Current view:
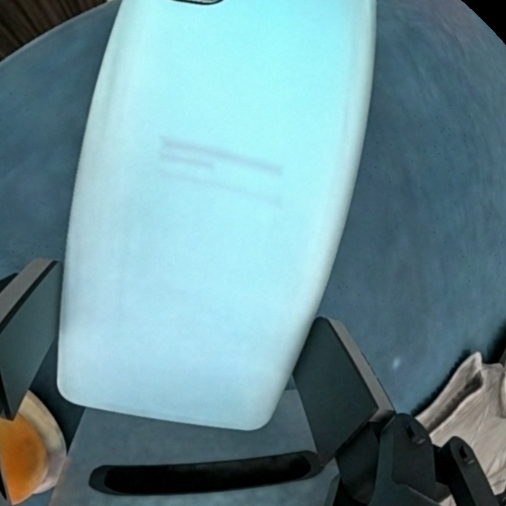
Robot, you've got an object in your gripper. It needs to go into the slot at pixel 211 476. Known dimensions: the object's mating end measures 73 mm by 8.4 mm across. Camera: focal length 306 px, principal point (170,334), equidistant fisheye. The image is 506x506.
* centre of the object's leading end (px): (165,417)
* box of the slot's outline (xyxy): [103, 454, 309, 493]
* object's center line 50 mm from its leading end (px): (199,270)
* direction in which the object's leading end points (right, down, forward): [-0.19, 0.89, 0.41]
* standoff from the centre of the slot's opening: 2.48 cm
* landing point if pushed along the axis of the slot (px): (168,469)

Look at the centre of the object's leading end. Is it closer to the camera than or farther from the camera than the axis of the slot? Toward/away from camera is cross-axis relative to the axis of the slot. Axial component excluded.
farther

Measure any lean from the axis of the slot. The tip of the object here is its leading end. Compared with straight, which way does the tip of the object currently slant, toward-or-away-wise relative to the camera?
Away from the camera

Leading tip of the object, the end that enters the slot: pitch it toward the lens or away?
Toward the lens

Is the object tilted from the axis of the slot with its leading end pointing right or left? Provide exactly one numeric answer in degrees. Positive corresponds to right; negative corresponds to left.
-13

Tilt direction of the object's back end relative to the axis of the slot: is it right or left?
right

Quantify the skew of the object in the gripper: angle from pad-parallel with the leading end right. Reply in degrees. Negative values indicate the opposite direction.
1

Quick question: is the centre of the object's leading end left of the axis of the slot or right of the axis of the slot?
left

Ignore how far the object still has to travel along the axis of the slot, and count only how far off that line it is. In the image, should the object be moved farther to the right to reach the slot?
Yes

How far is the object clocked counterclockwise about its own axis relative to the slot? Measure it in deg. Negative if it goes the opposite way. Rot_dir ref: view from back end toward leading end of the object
-1
